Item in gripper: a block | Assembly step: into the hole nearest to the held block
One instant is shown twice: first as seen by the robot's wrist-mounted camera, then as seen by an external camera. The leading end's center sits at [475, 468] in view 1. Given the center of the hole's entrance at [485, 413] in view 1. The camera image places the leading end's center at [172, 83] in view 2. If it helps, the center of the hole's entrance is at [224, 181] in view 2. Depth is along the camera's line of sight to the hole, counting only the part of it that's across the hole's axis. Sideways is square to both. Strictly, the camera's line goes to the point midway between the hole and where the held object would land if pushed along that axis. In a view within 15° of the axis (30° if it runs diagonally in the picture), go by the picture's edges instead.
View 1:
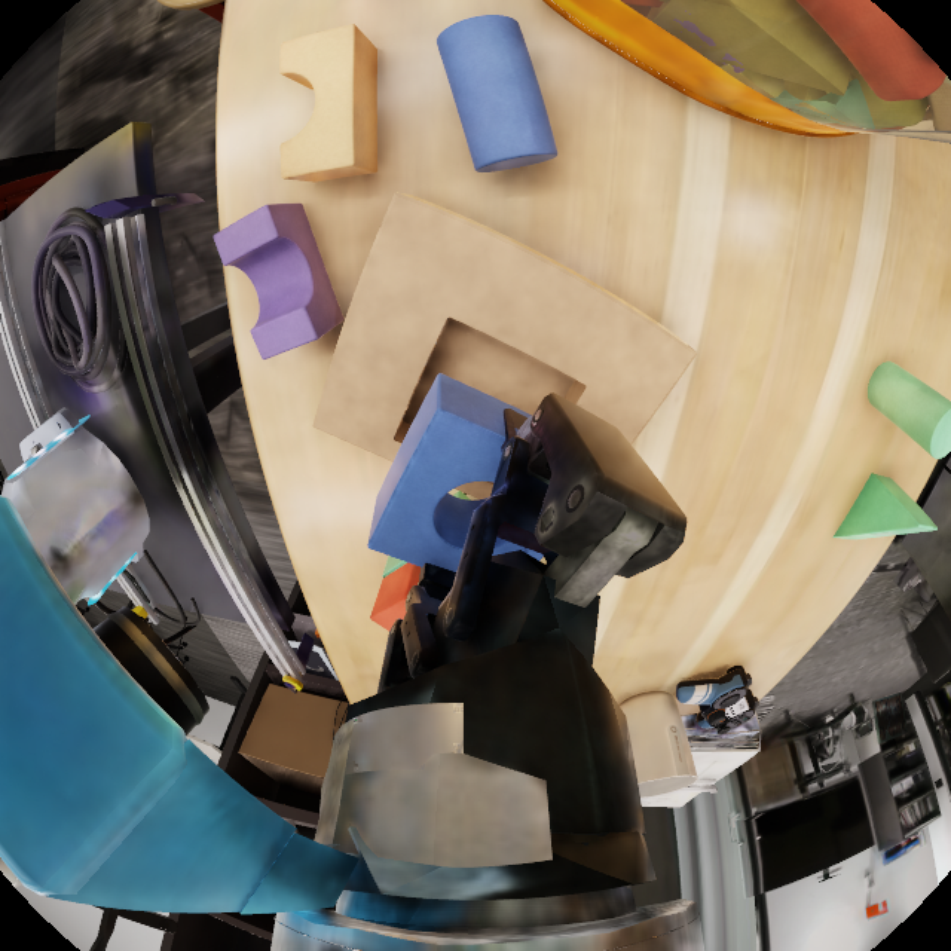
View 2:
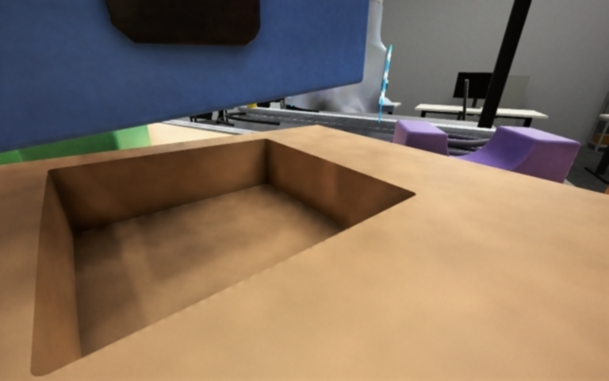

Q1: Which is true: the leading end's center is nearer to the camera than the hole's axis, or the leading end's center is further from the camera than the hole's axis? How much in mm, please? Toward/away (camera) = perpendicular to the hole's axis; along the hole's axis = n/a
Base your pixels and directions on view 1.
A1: 18.2 mm further

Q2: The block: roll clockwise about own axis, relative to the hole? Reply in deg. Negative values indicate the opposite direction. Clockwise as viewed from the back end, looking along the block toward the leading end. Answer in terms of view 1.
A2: 3

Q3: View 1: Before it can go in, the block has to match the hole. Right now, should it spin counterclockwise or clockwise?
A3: counterclockwise

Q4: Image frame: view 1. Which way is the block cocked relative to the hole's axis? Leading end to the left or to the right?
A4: Left

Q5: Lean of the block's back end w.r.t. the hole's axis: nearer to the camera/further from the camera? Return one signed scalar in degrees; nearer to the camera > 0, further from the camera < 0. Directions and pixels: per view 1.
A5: 1
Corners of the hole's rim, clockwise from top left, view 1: [447, 315], [588, 386], [515, 494], [392, 440]
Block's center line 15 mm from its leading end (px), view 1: [477, 486]
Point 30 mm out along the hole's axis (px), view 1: [481, 442]
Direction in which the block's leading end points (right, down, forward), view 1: [-0.07, -0.56, 0.82]
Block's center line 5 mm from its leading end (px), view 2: [167, 64]
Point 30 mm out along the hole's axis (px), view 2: [212, 64]
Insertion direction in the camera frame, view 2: [-0.03, 0.91, 0.41]
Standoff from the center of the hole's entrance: 24.9 mm
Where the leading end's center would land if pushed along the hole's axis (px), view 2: [186, 167]
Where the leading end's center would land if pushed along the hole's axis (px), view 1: [478, 443]
